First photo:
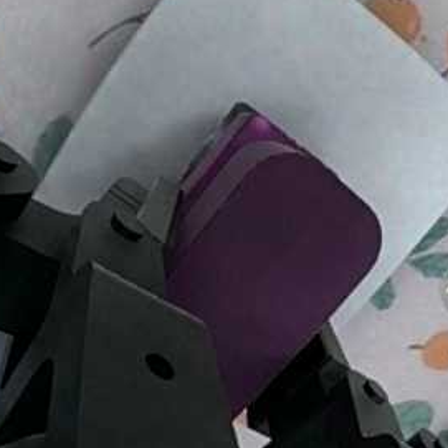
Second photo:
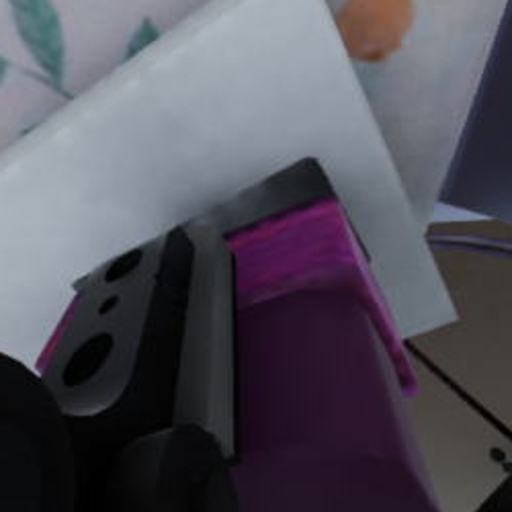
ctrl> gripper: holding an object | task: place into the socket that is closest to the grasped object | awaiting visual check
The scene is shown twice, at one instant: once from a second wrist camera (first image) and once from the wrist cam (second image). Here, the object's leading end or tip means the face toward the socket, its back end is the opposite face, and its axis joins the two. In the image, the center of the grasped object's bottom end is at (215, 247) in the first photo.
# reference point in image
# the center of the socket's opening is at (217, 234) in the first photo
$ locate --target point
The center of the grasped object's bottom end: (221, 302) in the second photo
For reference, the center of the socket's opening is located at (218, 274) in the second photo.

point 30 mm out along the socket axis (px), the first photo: (209, 277)
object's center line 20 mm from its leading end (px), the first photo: (221, 277)
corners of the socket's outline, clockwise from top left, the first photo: (239, 97), (342, 178), (201, 348), (105, 285)
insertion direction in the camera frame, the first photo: [0.00, -0.32, 0.95]
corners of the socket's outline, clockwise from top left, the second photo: (67, 284), (314, 152), (374, 264), (153, 357)
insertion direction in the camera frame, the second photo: [0.00, -0.55, 0.84]
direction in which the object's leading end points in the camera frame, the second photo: [0.13, -0.52, 0.85]
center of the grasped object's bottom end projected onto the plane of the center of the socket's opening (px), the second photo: (219, 273)
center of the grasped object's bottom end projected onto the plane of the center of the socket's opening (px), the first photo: (217, 236)
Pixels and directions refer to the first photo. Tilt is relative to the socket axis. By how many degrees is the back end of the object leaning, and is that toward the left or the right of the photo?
7°, toward the right.
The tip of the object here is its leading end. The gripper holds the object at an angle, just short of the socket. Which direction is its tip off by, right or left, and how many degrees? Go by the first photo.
Left, 7 degrees
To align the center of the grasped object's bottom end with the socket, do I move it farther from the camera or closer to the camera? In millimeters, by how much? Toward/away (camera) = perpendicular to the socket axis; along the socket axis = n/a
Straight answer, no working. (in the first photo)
1 mm closer
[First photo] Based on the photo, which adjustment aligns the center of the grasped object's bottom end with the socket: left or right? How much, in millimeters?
0 mm
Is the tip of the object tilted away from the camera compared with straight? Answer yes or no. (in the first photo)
yes
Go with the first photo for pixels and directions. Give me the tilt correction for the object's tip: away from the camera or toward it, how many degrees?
Toward the camera, 2°
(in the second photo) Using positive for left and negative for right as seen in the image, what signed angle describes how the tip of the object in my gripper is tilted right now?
-8°
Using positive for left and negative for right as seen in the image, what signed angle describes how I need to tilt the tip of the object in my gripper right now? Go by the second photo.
8°
